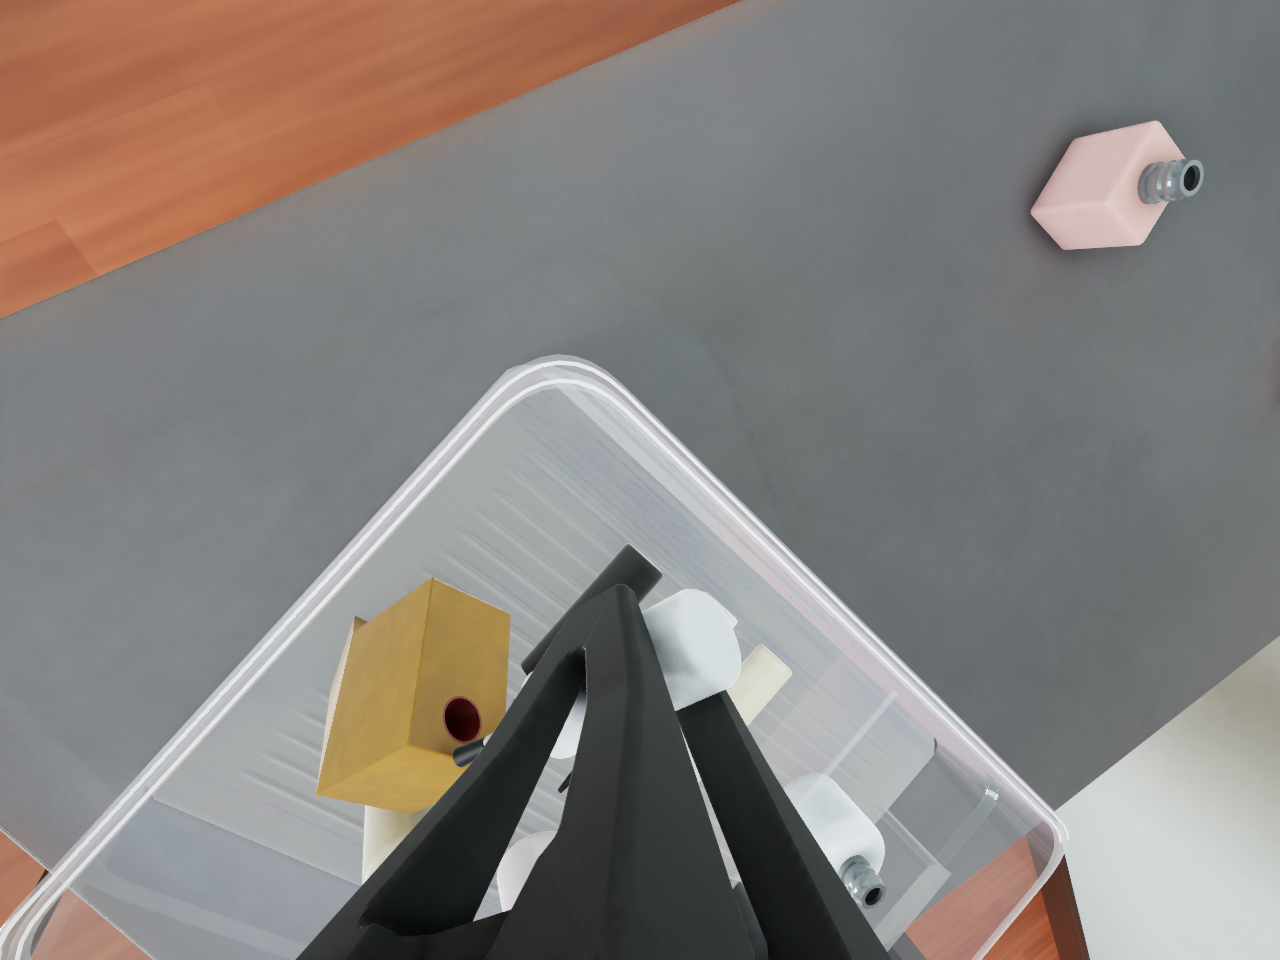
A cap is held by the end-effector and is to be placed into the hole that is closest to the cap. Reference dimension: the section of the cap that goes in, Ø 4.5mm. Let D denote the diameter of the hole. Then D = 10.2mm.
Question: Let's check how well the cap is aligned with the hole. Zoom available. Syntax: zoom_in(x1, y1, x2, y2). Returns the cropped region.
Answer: zoom_in(360, 670, 570, 880)
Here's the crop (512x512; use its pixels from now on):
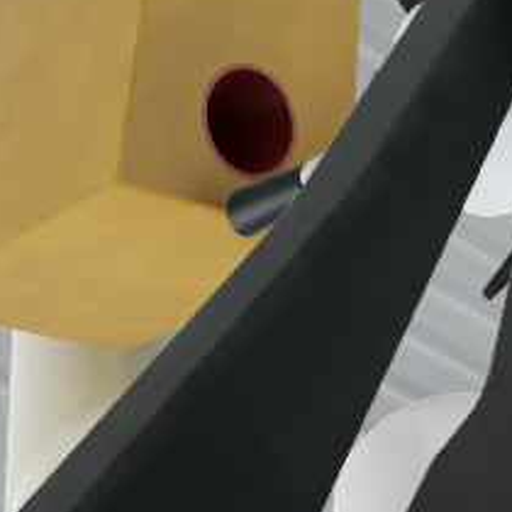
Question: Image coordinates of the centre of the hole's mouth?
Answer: (250, 120)
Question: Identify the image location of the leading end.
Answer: (245, 212)
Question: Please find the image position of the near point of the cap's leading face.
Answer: (227, 222)
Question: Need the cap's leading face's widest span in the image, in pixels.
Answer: 52
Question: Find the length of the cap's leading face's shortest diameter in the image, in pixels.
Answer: 40
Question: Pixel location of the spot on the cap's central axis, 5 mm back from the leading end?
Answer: (279, 196)
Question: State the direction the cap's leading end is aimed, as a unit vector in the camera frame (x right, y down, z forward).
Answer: [-0.74, 0.49, 0.46]
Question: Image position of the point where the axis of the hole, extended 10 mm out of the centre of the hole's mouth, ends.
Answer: (317, 84)
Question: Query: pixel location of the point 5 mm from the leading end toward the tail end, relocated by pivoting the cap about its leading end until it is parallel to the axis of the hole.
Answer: (280, 195)
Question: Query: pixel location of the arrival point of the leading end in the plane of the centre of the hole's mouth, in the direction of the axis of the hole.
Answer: (233, 218)
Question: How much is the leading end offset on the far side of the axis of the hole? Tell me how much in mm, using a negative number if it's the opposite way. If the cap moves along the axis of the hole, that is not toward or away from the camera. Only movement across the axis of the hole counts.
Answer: -6.3
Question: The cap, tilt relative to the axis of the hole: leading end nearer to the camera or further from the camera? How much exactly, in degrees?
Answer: 2° further
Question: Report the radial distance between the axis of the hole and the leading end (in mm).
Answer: 9.7
